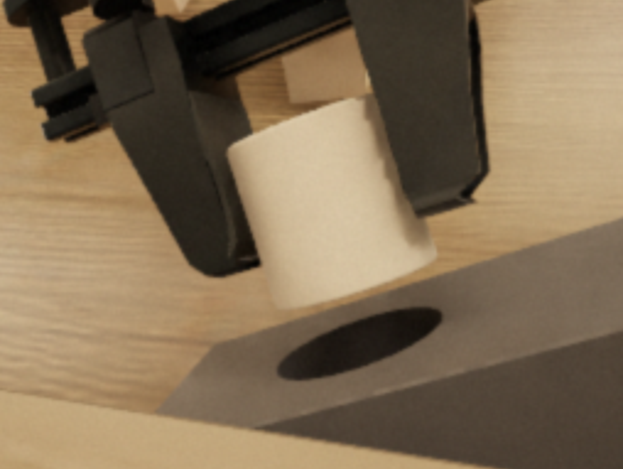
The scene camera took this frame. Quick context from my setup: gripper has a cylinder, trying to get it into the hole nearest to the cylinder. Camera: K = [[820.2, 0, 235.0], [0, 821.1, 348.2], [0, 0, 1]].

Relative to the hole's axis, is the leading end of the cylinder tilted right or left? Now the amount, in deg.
2 degrees left
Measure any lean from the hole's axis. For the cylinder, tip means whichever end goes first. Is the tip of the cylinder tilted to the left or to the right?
The tip is tilted to the left.
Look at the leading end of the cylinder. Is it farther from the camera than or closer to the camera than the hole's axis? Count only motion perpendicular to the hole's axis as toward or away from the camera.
closer
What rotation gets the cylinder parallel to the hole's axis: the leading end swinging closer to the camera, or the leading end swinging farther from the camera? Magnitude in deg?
4 degrees farther
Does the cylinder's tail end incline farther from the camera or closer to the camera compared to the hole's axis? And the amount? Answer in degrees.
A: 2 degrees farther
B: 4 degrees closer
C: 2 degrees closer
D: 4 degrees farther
D
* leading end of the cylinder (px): (355, 283)
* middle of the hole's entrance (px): (357, 342)
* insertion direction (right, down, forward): [0.37, 0.90, 0.22]
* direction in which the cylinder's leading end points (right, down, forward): [0.32, 0.93, 0.15]
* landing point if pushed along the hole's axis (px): (376, 340)
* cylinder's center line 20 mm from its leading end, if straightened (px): (317, 179)
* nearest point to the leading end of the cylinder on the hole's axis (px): (336, 286)
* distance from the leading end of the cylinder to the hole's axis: 5 mm
